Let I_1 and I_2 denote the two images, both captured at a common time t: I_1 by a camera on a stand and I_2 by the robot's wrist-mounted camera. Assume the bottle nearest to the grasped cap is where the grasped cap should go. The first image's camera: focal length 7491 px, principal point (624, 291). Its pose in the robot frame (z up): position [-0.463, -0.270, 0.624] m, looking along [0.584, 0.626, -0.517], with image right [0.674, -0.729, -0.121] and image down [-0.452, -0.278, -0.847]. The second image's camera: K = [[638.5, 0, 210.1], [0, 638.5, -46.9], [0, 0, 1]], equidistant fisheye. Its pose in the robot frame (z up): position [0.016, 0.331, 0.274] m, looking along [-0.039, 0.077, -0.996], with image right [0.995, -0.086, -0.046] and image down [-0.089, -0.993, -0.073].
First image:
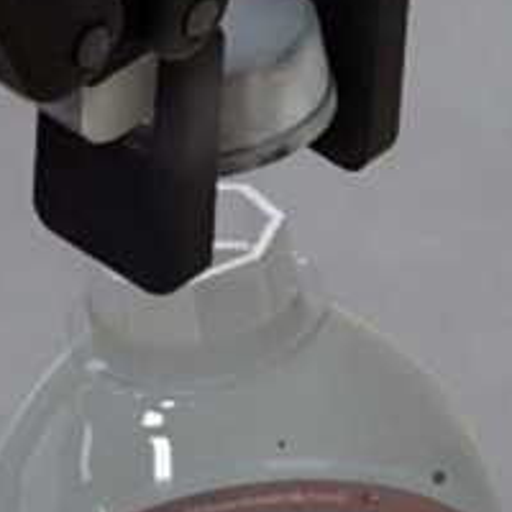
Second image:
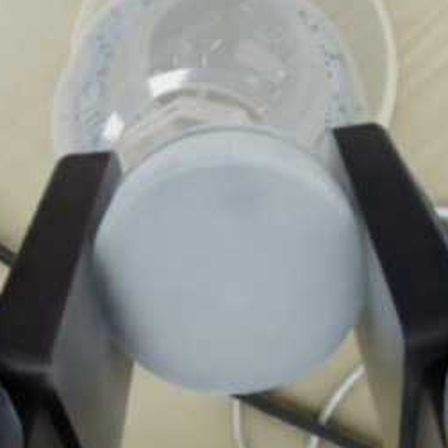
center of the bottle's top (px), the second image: (193, 189)
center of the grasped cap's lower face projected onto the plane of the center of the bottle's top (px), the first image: (229, 219)
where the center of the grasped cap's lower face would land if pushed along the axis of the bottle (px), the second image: (231, 205)
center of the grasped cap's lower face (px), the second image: (230, 242)

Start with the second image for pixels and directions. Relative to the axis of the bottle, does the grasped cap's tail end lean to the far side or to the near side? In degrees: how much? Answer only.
0°
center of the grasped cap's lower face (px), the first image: (212, 118)
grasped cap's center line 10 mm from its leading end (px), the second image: (229, 277)
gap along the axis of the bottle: 13.6 mm
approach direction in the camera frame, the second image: [0.05, 0.07, 1.00]
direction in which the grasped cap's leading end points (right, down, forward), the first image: [0.12, 0.85, 0.51]
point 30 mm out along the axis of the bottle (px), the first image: (142, 5)

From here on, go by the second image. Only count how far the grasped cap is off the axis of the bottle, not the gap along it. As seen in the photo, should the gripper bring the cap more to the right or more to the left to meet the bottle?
It should bring it more to the left.

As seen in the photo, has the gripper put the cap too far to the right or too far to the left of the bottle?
It has put it too far to the right.
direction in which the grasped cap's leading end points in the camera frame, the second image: [0.04, 0.08, 1.00]
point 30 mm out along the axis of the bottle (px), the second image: (168, 283)
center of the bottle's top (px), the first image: (183, 232)

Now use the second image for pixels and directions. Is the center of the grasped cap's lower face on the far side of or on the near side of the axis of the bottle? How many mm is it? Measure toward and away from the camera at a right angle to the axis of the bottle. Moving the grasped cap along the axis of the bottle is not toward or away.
far side, 1.6 mm

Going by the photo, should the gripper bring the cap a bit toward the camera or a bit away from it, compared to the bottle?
A bit toward the camera, 1.6 mm.
